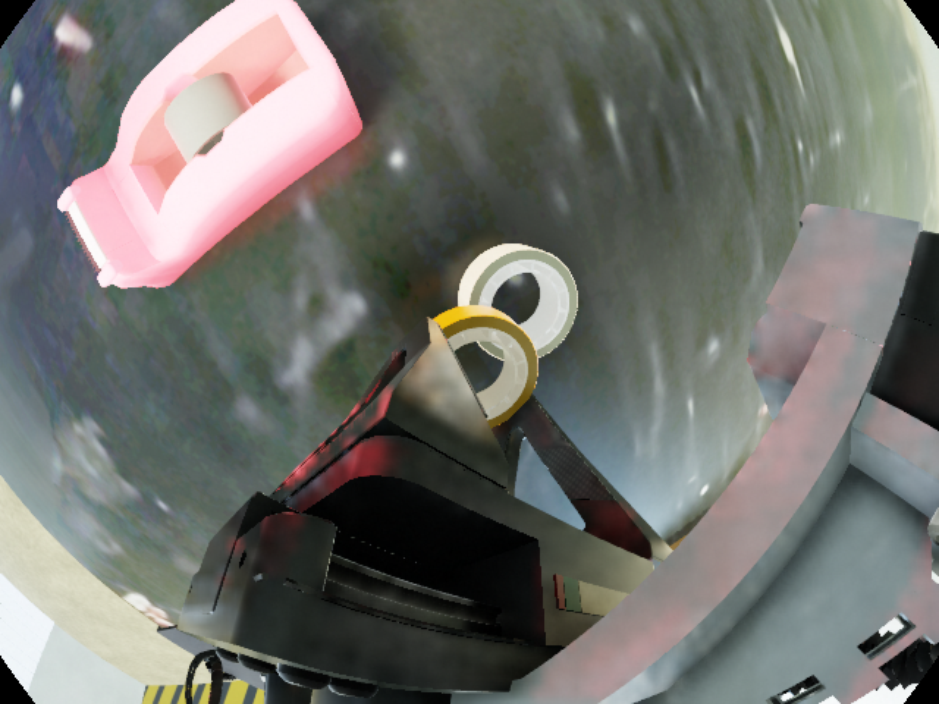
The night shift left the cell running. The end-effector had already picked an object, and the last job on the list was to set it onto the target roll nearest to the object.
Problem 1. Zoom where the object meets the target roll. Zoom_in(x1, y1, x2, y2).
zoom_in(260, 110, 670, 520)
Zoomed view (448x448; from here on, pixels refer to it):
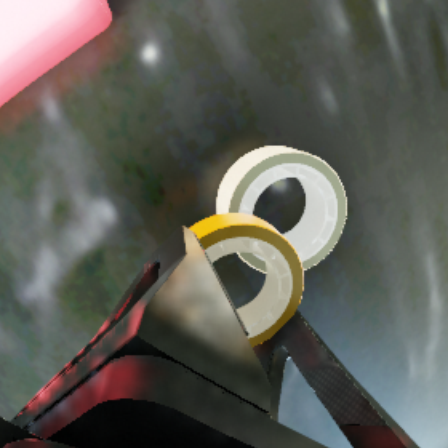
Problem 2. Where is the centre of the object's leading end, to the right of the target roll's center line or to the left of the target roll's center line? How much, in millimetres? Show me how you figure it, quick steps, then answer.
Leading end at (229, 276), target roll at (290, 215)
Gap along the axis ≈ 1.0 mm
Pushed straight on, it lands at (228, 274)
Its miss has a component of 60.5 px to the left
Scale that way ≈ 2.97 px/mm
Offset = 60.5 / 2.97 = 20.4 mm
=> Left, 20.4 mm
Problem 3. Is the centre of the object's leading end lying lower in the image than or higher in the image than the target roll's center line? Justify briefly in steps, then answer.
Leading end at (229, 276), target roll at (290, 215)
Gap along the axis ≈ 1.0 mm
Pushed straight on, it lands at (228, 274)
Its miss has a component of 54.8 px toward the bottom of the picture
Scale that way ≈ 2.92 px/mm
Offset = 54.8 / 2.92 = 18.8 mm
=> Lower
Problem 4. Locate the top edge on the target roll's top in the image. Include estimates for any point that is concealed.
(292, 150)
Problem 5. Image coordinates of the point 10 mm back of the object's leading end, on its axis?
(236, 289)
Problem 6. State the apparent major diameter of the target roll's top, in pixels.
128 px
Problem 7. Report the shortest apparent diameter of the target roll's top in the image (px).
116 px
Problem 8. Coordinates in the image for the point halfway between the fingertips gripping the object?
(232, 281)
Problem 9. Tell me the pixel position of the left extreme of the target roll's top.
(225, 219)
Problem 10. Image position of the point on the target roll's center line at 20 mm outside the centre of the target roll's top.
(314, 234)
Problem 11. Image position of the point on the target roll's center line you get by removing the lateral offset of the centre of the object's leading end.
(291, 216)
